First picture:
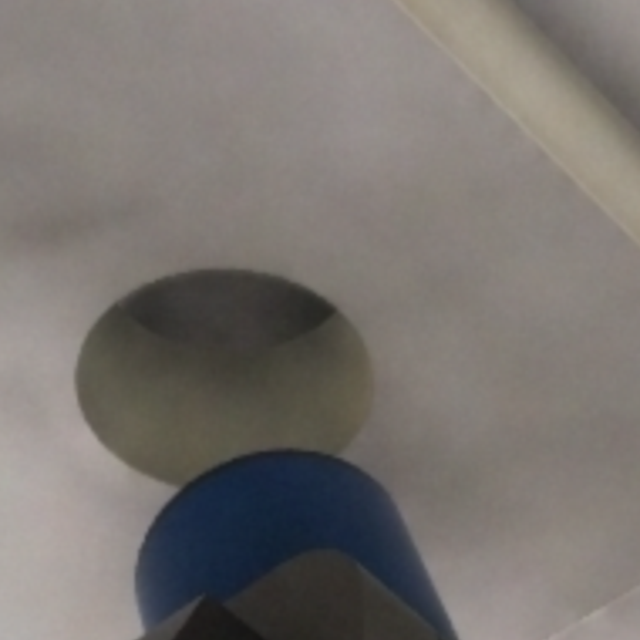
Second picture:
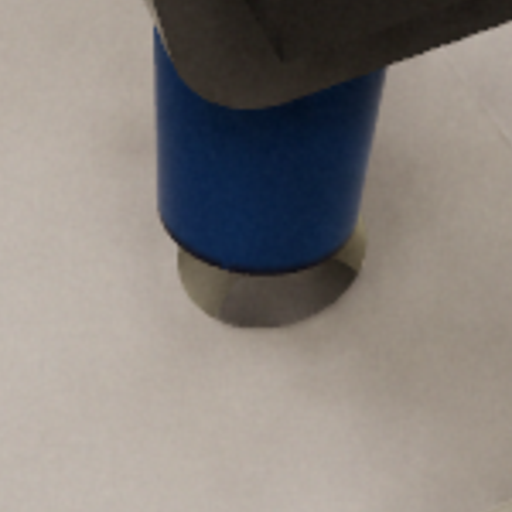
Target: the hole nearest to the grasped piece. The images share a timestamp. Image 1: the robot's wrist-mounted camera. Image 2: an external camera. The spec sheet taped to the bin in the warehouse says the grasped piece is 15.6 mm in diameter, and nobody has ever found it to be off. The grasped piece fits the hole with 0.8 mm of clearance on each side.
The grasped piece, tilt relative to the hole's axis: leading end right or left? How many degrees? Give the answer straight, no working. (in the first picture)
11° left

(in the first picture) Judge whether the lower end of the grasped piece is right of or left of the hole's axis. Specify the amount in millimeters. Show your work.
Leading end at (272, 567), hole at (224, 387)
Gap along the axis ≈ 11.1 mm
Pushed straight in, it lands at (273, 434)
Its miss has a component of 49.1 px right
Scale that way ≈ 16.98 px/mm
Offset = 49.1 / 16.98 = 2.9 mm
So: 2.9 mm right

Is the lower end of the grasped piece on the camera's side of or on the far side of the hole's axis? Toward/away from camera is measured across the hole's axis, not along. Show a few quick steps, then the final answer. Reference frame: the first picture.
The first picture: leading end at (272, 567), hole at (224, 387)
The second picture: leading end at (258, 207), hole at (270, 245)
Let g be the gap along the axis, d the offset away from the first picture's camera, and s the offset to the right in the first picture
s ≈ 2.9 mm
In the first picture it looks 10.0 mm out along the axis: 0.66 g + 0.75 d - 0.01 s = 10.0
In the second picture it looks 3.1 mm out along the axis: 0.62 g - 0.62 d - 0.48 s = 3.1
Solving: g = 11.0 mm, d = 3.7 mm
So: far side

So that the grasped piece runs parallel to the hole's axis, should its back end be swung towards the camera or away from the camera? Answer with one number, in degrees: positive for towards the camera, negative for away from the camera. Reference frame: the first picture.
-14
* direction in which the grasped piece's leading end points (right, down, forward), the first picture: [-0.22, -0.46, 0.86]
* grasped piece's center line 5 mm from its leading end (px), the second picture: (262, 157)
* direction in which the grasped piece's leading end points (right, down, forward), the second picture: [-0.10, 0.69, 0.72]
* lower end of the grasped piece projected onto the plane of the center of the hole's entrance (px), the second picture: (284, 285)
